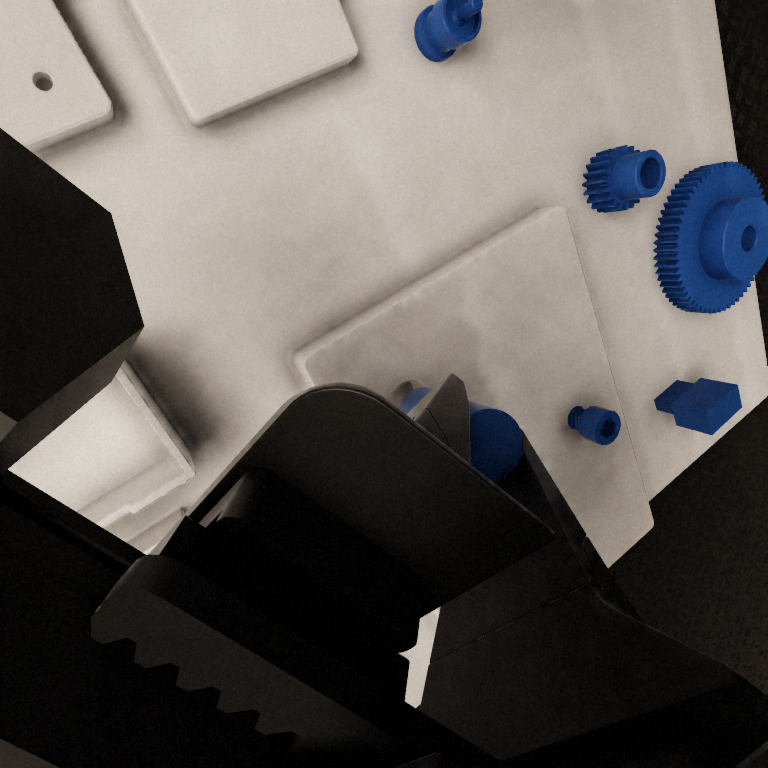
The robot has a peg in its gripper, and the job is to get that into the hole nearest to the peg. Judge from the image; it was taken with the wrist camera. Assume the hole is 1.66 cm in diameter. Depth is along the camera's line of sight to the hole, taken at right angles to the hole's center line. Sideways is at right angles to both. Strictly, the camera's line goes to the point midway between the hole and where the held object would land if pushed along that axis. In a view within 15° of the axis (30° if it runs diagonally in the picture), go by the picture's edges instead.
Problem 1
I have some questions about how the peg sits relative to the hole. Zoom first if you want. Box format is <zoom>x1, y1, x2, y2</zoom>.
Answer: <zoom>320, 240, 620, 540</zoom>
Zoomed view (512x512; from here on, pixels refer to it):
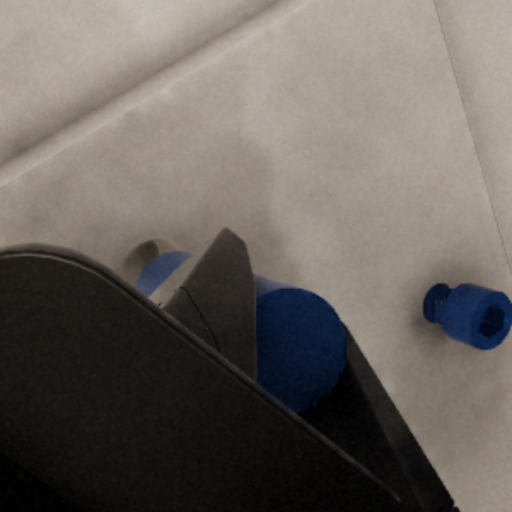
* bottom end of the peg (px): [176, 295]
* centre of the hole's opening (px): [156, 284]
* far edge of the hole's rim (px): [190, 300]
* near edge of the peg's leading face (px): [137, 276]
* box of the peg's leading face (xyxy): [133, 250, 219, 339]
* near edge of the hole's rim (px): [120, 266]
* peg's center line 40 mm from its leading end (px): [261, 338]
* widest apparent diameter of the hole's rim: 90 px
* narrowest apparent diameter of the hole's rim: 76 px
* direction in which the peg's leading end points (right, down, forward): [-0.21, -0.09, 0.97]
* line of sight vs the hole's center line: 32°
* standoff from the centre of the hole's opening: 7.5 mm
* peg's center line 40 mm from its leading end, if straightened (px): [322, 365]
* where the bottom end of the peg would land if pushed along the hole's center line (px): [156, 285]
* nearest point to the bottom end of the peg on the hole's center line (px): [176, 293]
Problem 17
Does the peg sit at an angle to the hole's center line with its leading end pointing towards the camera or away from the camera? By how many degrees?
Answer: away, 15°
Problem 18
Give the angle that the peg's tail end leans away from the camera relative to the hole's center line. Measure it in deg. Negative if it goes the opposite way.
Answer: -15
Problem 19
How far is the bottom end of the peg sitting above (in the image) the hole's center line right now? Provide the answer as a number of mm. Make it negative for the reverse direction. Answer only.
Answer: -0.2
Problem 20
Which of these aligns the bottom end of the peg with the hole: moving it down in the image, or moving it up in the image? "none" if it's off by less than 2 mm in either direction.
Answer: none
